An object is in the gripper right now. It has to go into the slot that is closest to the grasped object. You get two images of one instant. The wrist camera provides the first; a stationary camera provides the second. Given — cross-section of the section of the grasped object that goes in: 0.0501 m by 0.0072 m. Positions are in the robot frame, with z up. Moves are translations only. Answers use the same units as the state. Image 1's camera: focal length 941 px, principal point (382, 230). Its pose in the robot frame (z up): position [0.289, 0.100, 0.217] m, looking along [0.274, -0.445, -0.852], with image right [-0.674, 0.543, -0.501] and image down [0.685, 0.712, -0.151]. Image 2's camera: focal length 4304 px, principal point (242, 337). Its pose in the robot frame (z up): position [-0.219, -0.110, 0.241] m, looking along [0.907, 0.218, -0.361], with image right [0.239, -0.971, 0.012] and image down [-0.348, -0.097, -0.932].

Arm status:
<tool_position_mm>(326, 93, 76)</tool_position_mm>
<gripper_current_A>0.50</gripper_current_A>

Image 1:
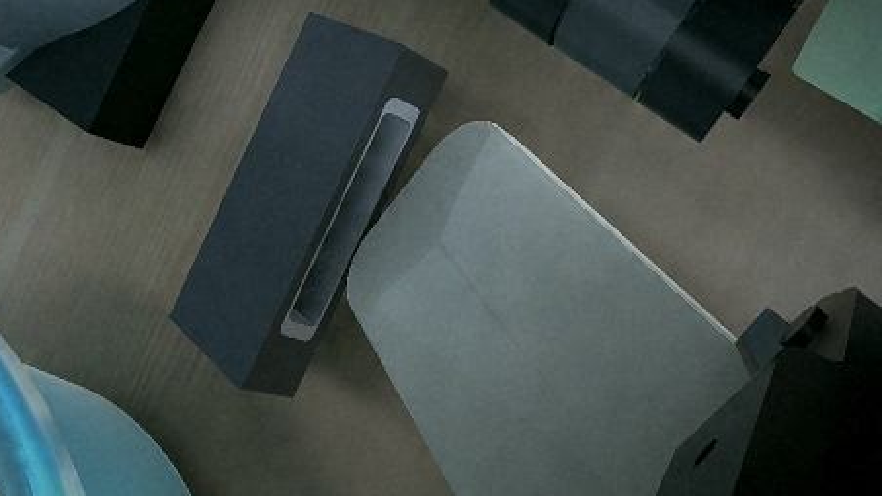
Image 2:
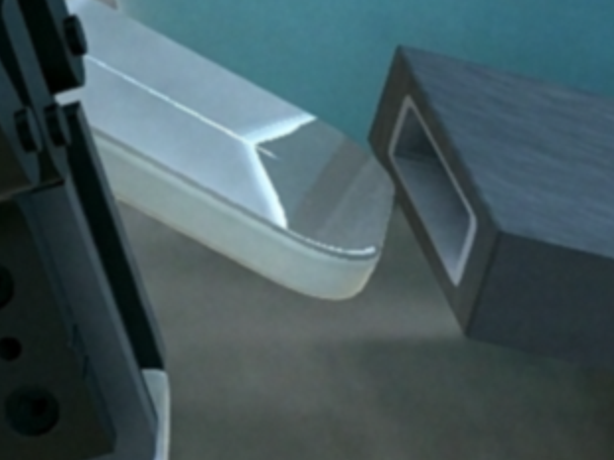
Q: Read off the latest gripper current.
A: 0.50 A
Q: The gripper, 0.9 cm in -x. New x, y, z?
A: (317, 93, 76)
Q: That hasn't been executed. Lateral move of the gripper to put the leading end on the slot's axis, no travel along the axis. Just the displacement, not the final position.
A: (11, 2, 6)
